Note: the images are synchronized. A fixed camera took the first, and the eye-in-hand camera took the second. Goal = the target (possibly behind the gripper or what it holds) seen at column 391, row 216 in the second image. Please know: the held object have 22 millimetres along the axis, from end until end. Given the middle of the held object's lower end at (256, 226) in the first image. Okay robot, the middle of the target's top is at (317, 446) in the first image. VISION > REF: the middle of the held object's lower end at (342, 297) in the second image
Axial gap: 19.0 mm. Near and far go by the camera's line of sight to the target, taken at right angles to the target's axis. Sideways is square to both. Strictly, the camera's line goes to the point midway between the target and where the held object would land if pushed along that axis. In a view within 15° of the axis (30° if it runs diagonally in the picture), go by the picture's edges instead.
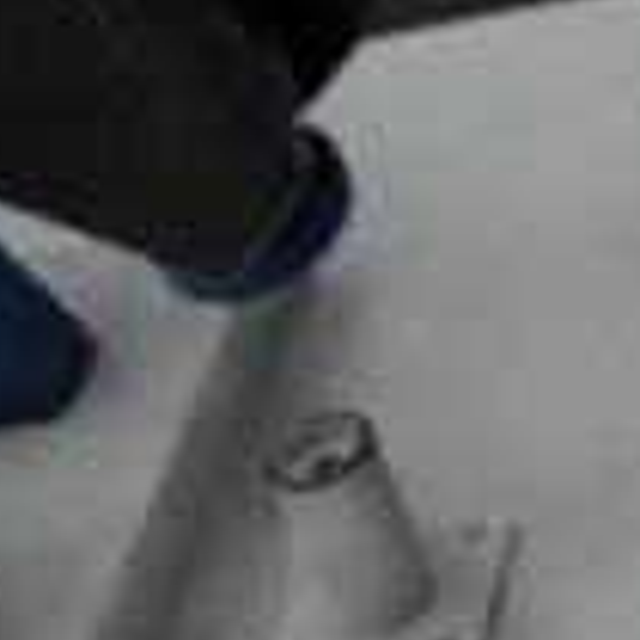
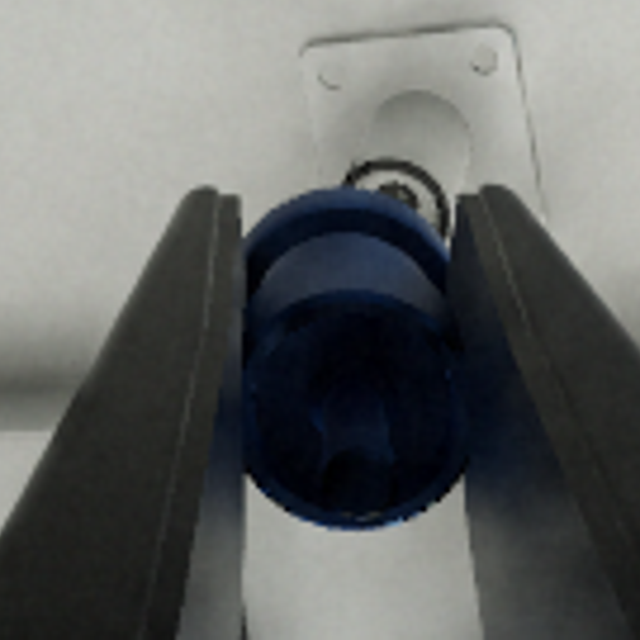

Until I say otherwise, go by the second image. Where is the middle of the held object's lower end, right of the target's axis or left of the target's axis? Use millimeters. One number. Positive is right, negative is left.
-1.1

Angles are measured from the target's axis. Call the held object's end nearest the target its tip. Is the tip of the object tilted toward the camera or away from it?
away

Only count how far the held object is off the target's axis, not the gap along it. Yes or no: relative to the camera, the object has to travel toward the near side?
No

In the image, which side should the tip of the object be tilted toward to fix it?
Right

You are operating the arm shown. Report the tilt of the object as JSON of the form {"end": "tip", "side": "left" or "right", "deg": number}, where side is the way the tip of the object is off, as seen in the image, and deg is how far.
{"end": "tip", "side": "left", "deg": 11}

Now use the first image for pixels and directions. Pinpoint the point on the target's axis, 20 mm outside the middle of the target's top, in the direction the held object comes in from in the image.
(215, 218)

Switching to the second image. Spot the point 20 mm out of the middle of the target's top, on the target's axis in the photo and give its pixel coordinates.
(342, 349)

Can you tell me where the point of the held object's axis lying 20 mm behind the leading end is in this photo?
(359, 465)

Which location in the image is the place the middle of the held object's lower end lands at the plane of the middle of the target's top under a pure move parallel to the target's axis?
(389, 179)

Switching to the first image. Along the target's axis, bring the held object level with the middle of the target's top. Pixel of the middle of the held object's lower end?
(352, 444)

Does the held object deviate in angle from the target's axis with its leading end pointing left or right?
right

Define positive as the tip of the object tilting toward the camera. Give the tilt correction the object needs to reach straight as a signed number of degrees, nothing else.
11

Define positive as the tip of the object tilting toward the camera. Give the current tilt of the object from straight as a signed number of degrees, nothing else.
-11
